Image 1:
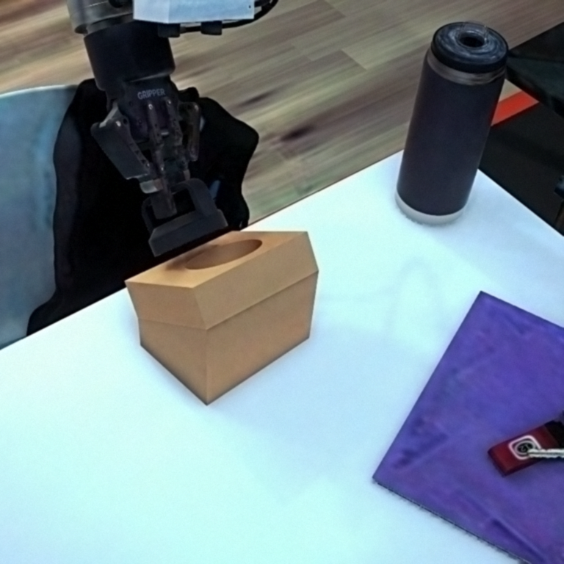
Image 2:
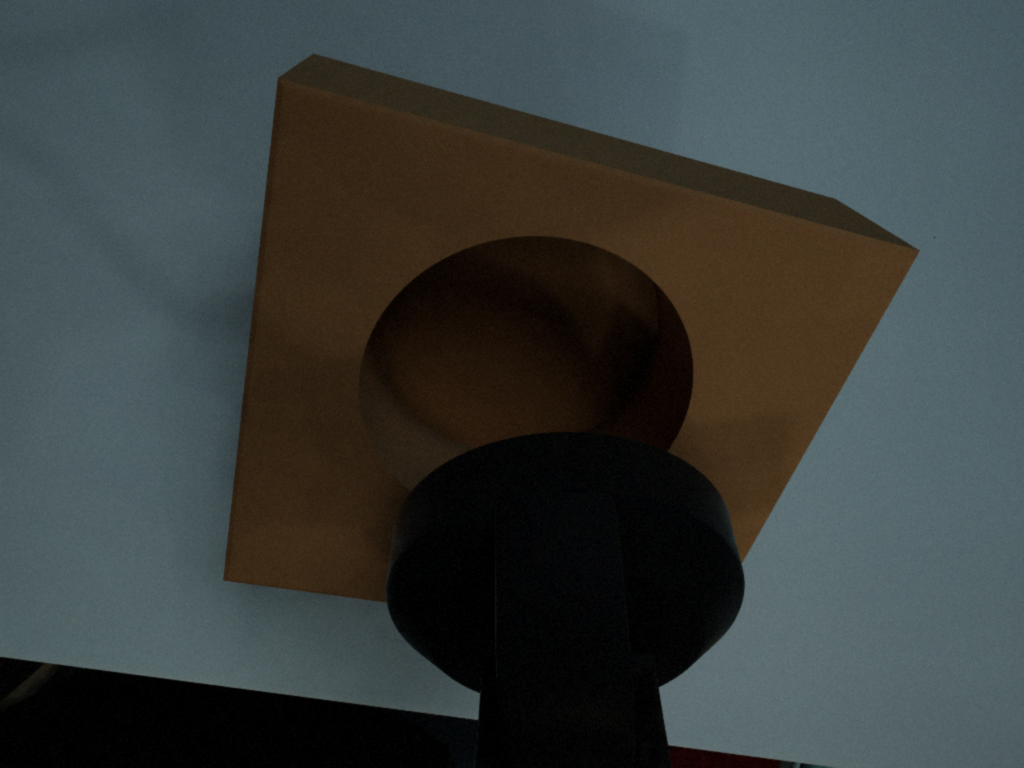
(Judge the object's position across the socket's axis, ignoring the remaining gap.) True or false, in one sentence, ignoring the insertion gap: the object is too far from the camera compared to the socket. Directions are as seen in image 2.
True, it is too far from the camera.
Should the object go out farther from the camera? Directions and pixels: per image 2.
No
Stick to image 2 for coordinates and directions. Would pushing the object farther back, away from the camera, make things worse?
Yes
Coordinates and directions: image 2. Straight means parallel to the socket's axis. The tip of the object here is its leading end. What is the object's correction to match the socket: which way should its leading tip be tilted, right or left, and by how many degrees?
Left, 6 degrees
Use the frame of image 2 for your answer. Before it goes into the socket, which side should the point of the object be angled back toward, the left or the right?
It should be angled back toward the left.
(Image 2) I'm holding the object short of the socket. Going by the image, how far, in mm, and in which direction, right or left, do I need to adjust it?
0.9 mm, left
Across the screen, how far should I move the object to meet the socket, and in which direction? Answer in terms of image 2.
0.9 mm to the left
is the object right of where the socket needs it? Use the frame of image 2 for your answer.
yes
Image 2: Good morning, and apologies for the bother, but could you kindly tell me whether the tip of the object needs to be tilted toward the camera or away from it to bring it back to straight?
Away
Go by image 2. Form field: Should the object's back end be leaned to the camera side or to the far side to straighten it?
The back end should be leaned 11° to the camera side.
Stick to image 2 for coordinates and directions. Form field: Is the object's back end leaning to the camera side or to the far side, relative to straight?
The back end leans 11° to the far side.
